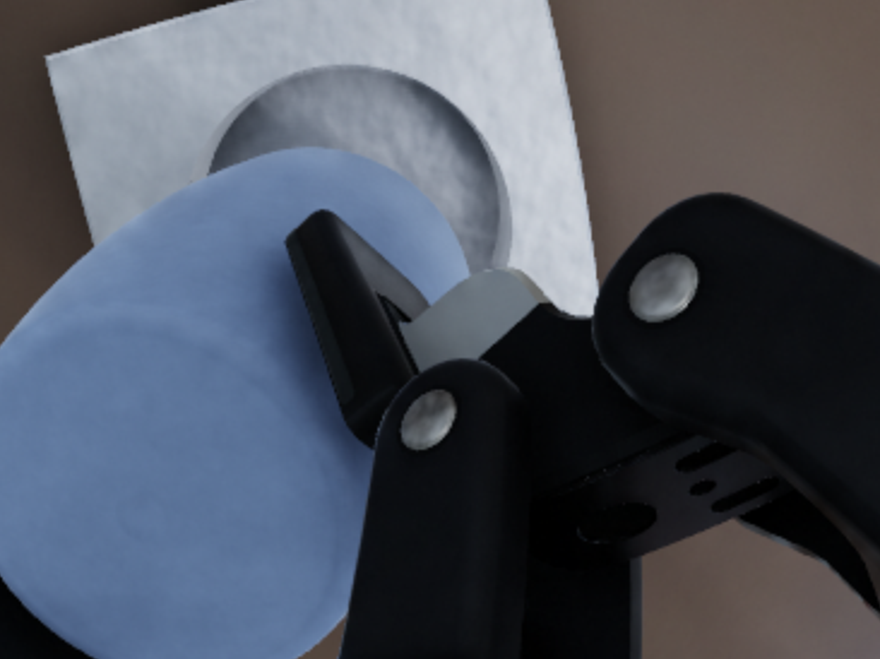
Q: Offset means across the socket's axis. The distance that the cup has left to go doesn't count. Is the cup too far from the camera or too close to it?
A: Too far from the camera, by 19 mm.

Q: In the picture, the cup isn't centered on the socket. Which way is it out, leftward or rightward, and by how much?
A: Leftward, 3 mm

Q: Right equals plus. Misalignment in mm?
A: -3 mm

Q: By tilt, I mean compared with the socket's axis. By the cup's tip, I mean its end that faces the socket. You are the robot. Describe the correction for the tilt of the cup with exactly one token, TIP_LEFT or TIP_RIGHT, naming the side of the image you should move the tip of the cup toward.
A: TIP_LEFT

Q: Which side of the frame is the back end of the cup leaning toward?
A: Left

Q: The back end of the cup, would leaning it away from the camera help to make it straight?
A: Yes

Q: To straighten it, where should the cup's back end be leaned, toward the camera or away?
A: It should be leaned away from the camera.

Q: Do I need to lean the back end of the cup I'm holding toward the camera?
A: No.
